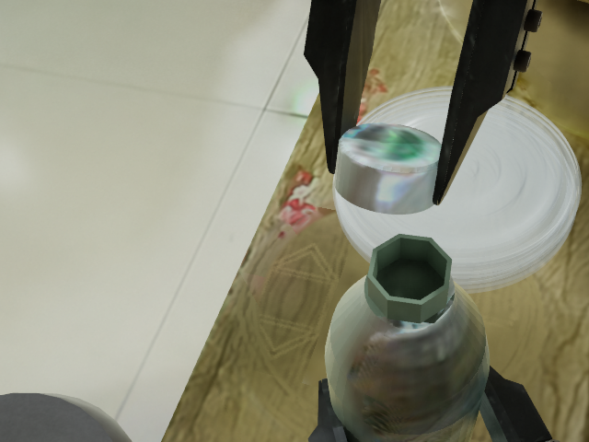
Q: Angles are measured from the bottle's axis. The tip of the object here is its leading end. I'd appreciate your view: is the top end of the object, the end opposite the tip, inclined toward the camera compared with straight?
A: No
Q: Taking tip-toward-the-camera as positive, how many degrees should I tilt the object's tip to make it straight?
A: -23.0 degrees
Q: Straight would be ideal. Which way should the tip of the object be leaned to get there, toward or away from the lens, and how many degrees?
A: Away from the lens, 23.0°
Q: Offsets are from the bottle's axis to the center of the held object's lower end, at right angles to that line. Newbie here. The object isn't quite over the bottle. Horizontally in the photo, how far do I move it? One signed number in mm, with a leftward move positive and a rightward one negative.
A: -7.2 mm
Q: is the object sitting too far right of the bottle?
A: no
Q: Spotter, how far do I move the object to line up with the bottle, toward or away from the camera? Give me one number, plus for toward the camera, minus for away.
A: +14.5 mm
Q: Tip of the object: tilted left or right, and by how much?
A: Left by 7.6°
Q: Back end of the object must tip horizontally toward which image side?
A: Left
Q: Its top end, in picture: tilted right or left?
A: right
